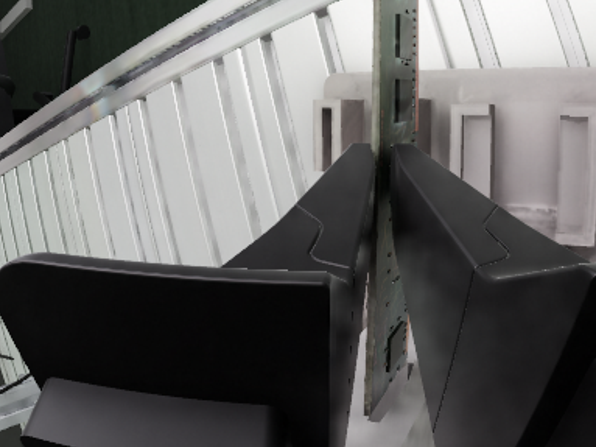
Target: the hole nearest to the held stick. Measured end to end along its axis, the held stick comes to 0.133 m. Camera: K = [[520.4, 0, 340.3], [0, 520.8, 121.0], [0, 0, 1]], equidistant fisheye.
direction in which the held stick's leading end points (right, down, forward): [-0.01, 1.00, 0.05]

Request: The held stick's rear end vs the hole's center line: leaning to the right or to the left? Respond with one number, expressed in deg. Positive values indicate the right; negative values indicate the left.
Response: 1

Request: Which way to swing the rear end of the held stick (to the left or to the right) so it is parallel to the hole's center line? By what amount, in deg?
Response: left, 1°
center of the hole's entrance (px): [393, 389]

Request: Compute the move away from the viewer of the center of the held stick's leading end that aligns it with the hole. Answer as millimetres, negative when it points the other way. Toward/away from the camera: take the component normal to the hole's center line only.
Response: -2

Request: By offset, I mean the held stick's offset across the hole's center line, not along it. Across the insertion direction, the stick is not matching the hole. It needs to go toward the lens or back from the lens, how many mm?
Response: Toward the lens, 2 mm.

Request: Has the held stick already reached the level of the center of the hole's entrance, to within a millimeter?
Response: yes
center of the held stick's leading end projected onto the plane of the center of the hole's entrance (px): [387, 386]

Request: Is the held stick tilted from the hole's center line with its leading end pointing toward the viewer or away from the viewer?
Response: away

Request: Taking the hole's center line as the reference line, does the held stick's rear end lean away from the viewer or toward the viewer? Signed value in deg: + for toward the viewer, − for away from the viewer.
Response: 2
